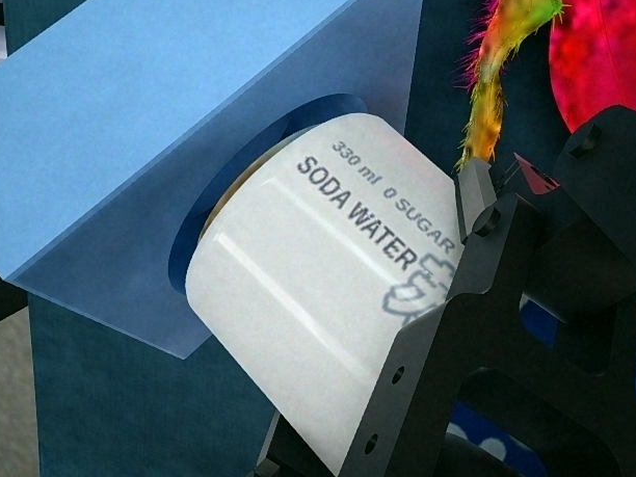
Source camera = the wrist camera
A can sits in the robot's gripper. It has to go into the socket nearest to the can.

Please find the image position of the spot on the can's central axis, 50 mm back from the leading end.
(417, 343)

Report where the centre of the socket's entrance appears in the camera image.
(277, 202)

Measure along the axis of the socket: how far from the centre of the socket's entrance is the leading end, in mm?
3.8 mm

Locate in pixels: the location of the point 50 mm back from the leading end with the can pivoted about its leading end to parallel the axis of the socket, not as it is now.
(419, 341)

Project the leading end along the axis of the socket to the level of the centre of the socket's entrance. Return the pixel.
(265, 190)

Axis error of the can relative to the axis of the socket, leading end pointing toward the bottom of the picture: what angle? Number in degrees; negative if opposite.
-1

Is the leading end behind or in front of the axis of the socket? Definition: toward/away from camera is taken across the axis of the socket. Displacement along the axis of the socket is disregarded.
in front

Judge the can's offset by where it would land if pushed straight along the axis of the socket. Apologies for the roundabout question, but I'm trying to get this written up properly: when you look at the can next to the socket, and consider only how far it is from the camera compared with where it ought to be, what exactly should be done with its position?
Move it farther from the camera

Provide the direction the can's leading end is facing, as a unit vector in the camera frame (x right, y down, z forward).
[-0.68, -0.67, 0.29]

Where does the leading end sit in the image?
(275, 200)

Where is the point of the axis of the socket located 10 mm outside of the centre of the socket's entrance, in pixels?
(301, 226)
